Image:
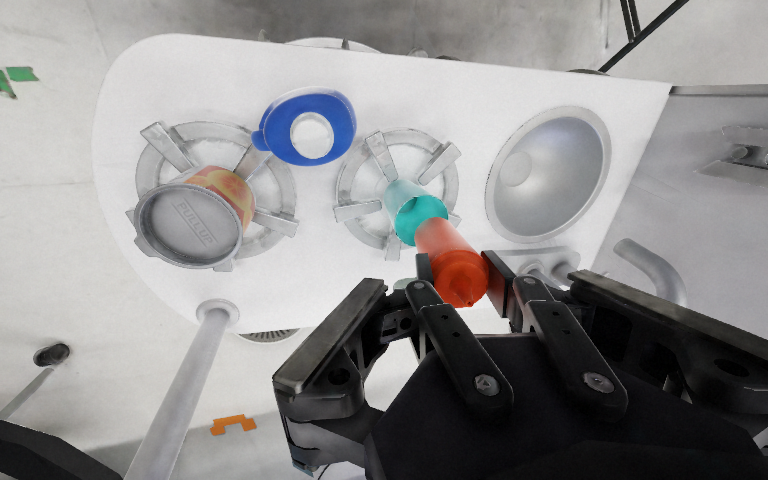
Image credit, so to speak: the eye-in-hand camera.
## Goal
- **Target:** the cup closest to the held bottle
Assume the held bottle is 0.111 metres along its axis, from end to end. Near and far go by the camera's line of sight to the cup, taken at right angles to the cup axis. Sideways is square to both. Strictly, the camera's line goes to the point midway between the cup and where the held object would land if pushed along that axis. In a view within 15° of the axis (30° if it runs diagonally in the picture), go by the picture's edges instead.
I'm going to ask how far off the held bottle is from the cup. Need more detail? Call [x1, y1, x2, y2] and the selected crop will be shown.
[320, 130, 570, 380]
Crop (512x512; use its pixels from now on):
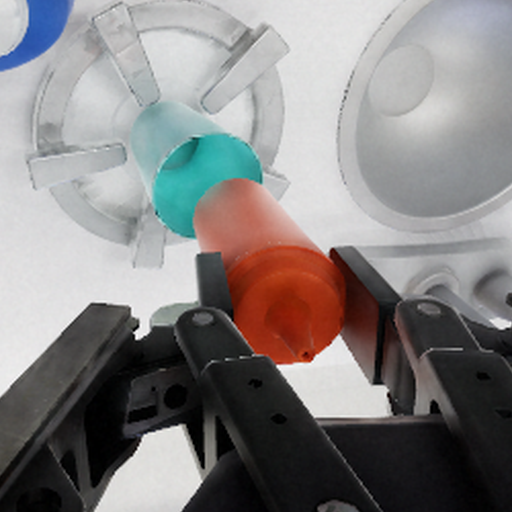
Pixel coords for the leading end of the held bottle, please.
(235, 219)
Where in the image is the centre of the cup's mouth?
(208, 188)
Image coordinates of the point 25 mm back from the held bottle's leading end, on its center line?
(246, 238)
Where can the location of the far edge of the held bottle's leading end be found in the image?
(260, 250)
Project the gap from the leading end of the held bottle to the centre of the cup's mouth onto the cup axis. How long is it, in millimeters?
8 mm
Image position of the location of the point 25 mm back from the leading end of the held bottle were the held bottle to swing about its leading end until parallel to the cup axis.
(260, 249)
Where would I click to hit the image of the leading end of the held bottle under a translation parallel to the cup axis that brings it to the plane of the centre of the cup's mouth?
(229, 211)
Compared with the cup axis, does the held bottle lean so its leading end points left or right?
Right
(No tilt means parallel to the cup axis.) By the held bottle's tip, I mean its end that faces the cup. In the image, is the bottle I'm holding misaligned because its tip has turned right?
Yes
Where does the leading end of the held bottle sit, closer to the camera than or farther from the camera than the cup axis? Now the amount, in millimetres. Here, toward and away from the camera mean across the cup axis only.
15 mm farther
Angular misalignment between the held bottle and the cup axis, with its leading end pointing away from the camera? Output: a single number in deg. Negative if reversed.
+17
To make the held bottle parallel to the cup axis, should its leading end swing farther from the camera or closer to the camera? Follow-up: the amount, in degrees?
17 degrees closer
